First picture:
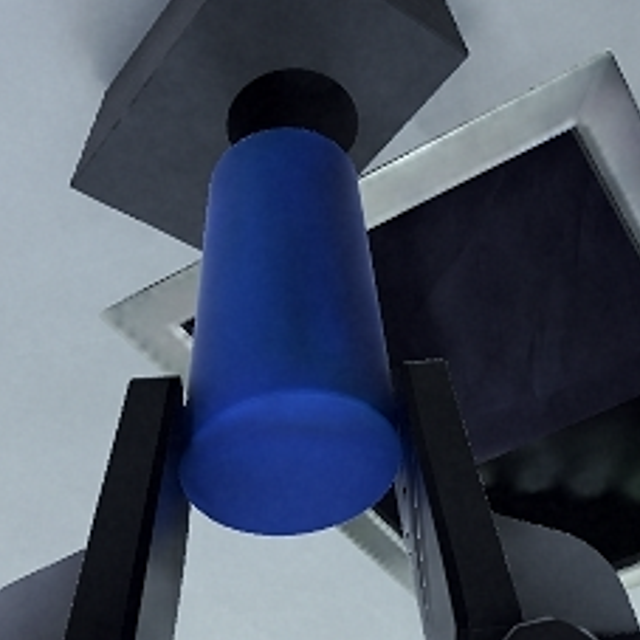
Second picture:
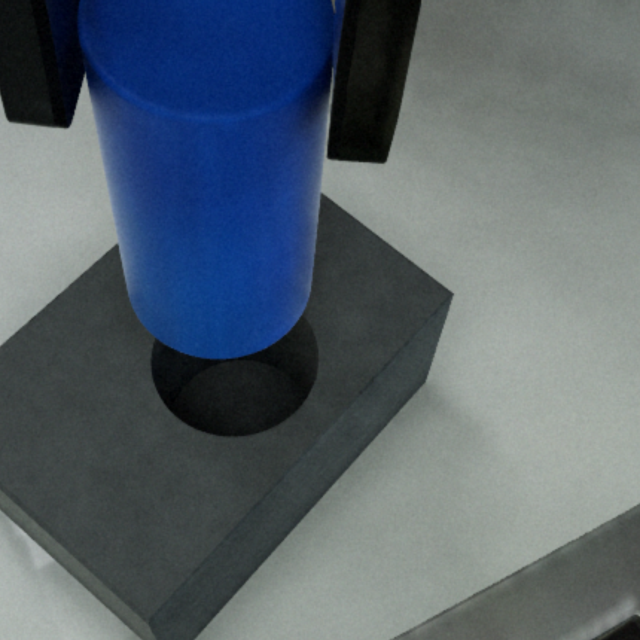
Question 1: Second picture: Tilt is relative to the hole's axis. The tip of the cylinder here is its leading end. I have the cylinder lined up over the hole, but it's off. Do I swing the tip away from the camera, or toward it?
Away from the camera.

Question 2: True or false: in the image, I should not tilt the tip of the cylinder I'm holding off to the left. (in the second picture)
True

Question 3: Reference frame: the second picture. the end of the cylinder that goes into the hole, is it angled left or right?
left

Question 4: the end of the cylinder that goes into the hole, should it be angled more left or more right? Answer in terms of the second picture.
right

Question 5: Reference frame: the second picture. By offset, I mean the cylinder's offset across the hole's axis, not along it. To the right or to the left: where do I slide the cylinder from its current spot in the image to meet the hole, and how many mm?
To the right, 1.5 mm

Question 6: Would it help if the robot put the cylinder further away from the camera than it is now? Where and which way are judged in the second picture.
No

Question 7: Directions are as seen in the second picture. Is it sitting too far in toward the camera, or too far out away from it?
Too far out away from it

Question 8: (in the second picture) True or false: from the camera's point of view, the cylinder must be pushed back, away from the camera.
False
